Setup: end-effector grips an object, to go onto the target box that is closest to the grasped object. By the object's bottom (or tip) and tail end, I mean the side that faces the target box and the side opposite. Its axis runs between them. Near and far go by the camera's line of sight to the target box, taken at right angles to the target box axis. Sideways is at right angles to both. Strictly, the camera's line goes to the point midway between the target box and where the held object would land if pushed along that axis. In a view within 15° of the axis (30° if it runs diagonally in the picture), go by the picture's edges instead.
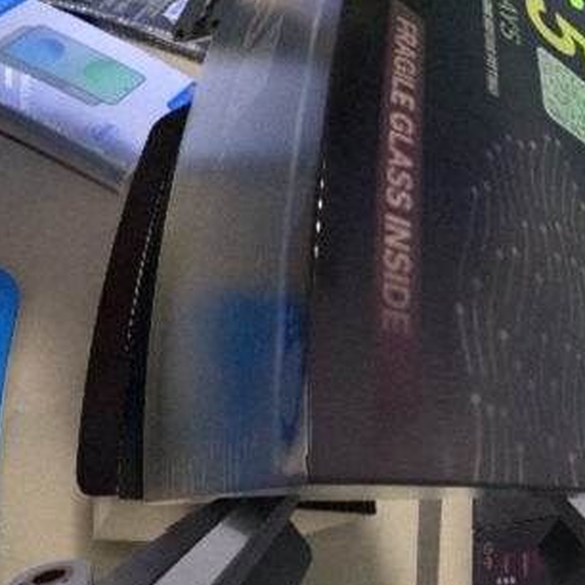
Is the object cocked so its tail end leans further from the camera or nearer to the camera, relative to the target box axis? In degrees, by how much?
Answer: 7.5° nearer
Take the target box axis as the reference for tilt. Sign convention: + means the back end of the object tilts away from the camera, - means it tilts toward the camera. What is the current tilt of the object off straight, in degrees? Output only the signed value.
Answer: -7.5
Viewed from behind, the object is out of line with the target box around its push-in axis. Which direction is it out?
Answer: Counterclockwise
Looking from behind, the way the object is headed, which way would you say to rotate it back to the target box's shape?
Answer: Clockwise.
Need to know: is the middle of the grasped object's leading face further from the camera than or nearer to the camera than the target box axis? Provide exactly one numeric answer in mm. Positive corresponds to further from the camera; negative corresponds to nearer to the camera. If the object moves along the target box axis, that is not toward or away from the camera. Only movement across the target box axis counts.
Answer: 0.1
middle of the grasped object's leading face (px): [301, 242]
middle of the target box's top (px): [269, 279]
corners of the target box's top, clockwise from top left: [191, 97], [375, 167], [377, 515], [113, 499]
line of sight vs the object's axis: 37.5°
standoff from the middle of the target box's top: 25.3 mm
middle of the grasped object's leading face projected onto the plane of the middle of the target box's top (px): [268, 278]
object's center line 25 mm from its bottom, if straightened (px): [342, 201]
